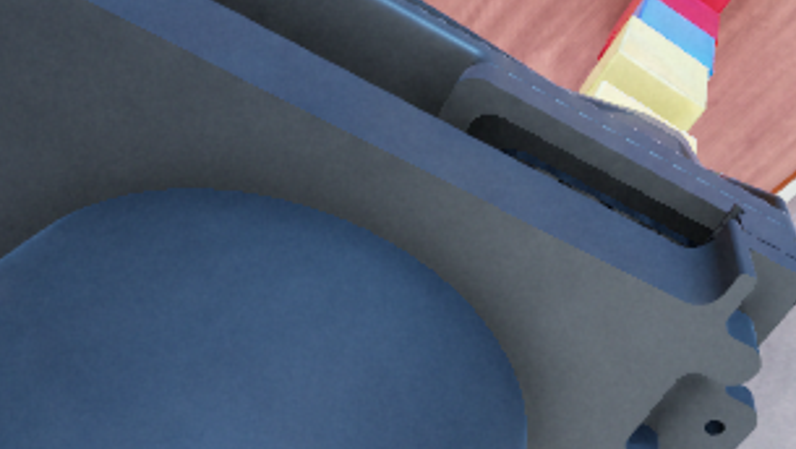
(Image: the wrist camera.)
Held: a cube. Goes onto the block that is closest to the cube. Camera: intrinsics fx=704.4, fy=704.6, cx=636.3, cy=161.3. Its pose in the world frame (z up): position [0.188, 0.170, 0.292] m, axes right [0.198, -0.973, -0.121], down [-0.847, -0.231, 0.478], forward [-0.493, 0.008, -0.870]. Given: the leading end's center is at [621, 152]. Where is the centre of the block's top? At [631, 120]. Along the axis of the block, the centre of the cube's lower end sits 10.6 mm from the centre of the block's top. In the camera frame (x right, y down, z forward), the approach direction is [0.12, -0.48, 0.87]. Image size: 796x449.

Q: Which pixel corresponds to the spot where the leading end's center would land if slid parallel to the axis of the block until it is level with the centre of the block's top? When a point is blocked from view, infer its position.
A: [626, 134]
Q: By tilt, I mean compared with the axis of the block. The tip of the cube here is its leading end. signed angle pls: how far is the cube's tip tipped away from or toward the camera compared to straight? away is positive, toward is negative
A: +6°
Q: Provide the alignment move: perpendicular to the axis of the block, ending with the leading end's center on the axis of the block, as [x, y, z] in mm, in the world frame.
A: [4.6, -0.4, 0.0]
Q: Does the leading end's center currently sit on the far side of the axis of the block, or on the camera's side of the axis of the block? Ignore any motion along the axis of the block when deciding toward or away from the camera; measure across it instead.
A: Far side
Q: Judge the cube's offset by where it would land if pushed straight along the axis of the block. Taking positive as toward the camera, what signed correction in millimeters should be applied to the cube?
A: +4.6 mm
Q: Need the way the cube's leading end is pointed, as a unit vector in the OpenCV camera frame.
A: [0.10, -0.38, 0.92]
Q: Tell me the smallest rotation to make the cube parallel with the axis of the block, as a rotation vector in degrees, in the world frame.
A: [0, -6, 0]
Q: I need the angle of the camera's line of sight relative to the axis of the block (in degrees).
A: 26°
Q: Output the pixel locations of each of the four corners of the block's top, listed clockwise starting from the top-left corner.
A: [618, 46], [708, 109], [643, 187], [557, 131]
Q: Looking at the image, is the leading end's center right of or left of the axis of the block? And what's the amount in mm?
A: Left, 0.1 mm
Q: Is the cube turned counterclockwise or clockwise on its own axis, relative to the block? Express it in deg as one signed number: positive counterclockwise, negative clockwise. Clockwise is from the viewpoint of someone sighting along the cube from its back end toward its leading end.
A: +2
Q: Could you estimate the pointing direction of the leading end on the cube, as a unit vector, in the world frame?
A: [-0.11, 0.00, -0.99]
